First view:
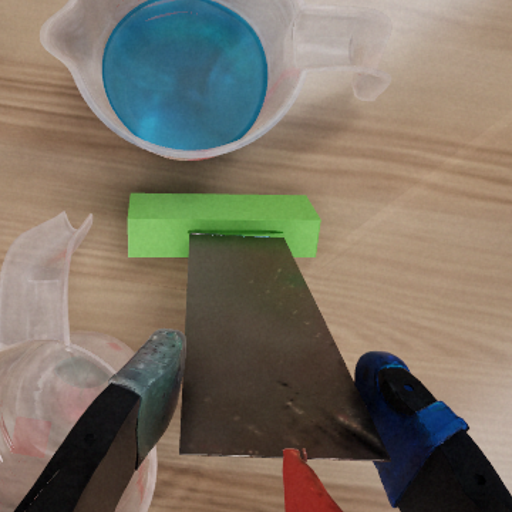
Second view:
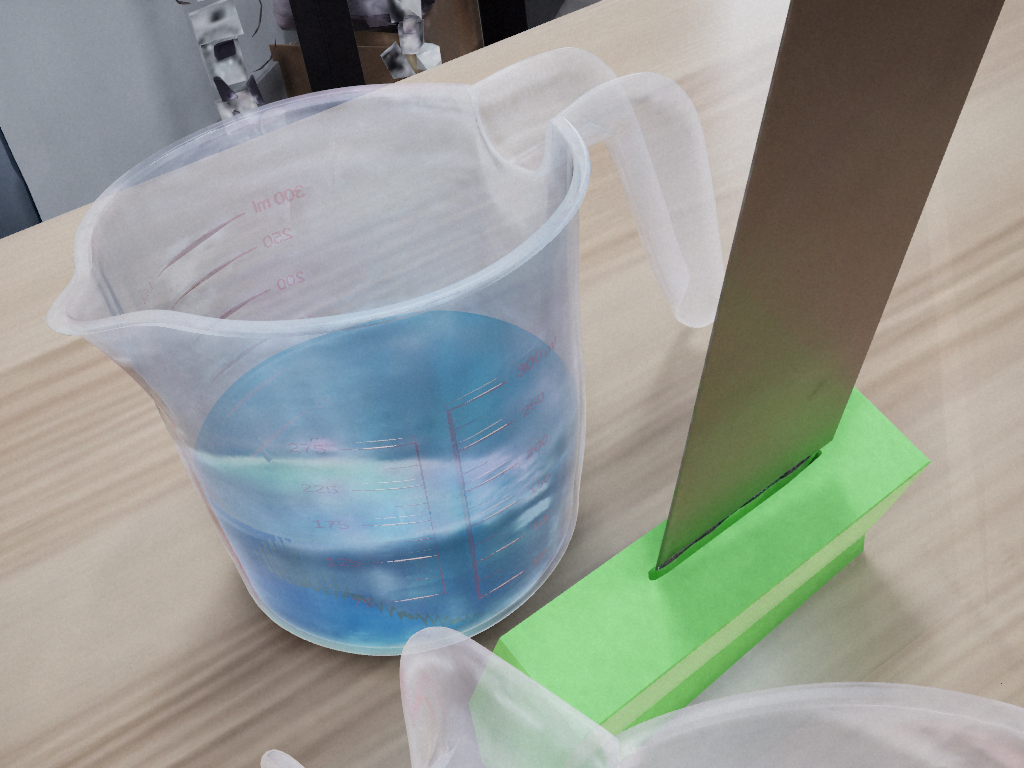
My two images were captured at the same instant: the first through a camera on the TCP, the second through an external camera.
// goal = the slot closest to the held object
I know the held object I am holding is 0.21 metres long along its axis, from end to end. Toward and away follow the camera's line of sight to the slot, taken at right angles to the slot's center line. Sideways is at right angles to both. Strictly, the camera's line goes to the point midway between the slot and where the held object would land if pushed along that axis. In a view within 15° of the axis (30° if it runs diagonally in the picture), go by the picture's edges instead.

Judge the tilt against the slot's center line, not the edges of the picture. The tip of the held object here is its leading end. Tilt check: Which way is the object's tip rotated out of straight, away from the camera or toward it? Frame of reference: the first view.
The tip is rotated 10° away from the camera.
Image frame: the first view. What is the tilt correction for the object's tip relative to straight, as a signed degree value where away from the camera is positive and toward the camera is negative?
-10°
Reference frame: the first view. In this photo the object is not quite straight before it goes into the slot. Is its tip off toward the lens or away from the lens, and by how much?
Away from the lens, 10°
